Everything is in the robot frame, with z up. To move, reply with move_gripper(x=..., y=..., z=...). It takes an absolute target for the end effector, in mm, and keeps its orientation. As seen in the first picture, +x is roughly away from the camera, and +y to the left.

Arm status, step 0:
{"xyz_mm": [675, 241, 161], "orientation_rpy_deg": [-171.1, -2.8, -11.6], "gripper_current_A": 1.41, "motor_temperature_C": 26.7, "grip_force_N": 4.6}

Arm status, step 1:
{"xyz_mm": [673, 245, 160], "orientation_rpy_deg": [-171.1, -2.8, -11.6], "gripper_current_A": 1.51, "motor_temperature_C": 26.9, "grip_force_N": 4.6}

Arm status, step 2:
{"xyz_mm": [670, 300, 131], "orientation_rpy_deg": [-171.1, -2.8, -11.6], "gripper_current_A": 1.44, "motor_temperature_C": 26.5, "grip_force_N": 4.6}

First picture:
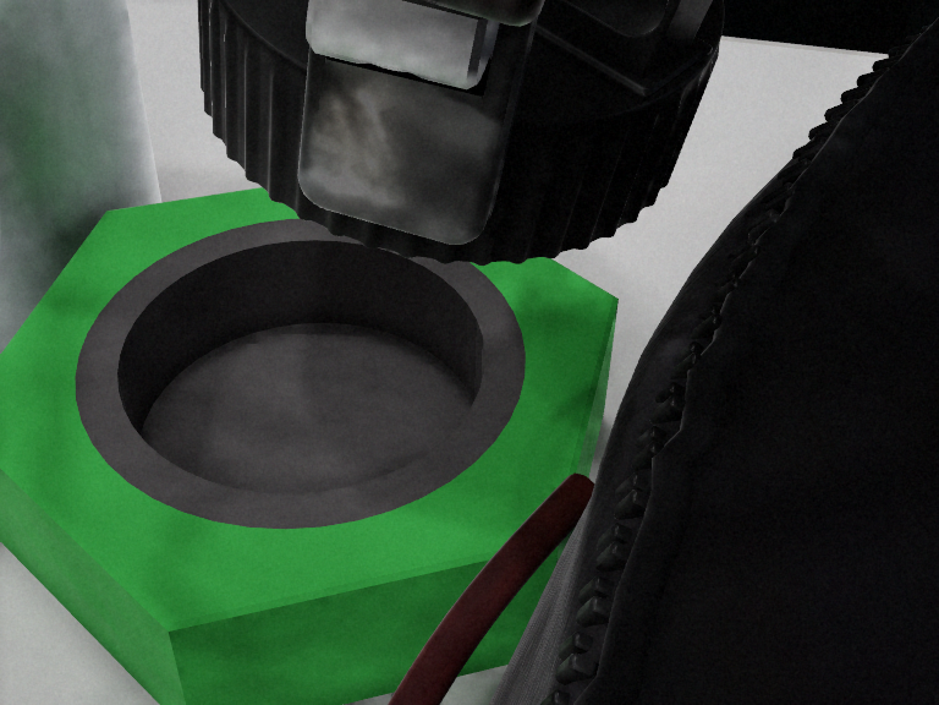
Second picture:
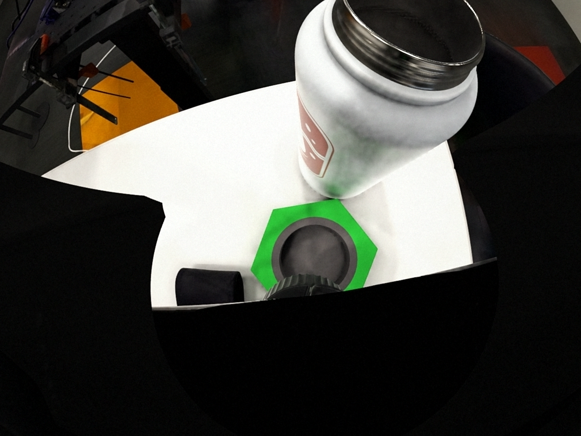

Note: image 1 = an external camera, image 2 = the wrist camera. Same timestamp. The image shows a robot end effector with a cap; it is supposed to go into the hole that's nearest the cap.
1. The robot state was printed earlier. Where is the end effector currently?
[670, 300, 131]
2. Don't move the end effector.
move_gripper(x=670, y=300, z=131)
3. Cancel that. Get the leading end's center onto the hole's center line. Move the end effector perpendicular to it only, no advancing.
move_gripper(x=691, y=328, z=131)
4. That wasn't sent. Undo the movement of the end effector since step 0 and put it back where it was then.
move_gripper(x=675, y=241, z=161)
